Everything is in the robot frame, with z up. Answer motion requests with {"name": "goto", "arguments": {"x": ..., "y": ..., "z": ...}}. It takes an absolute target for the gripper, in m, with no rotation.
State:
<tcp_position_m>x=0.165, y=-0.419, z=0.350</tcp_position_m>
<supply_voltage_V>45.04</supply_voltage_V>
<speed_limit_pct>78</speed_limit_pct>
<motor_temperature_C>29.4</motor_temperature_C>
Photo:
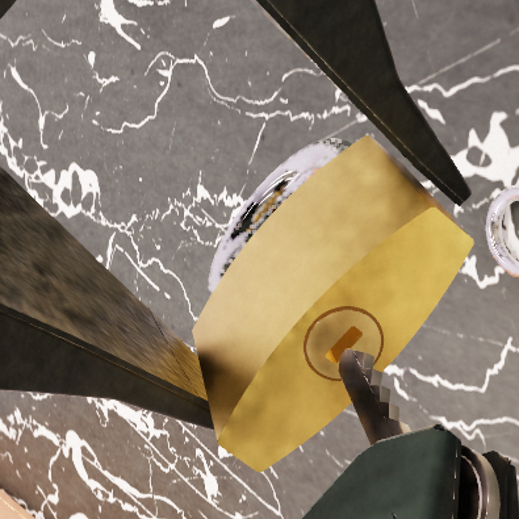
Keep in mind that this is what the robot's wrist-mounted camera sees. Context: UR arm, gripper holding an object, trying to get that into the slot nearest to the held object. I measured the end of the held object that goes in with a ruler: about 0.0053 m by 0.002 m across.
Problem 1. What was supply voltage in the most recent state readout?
45.04 V
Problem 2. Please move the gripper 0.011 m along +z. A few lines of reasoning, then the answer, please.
Now at x=0.165, y=-0.419, z=0.350
Move by x=0.000, y=0.000, z=0.011
x: 0.165 + 0.000 = 0.165
y: -0.419 + 0.000 = -0.419
z: 0.350 + 0.011 = 0.361
So: {"name": "goto", "arguments": {"x": 0.165, "y": -0.419, "z": 0.361}}
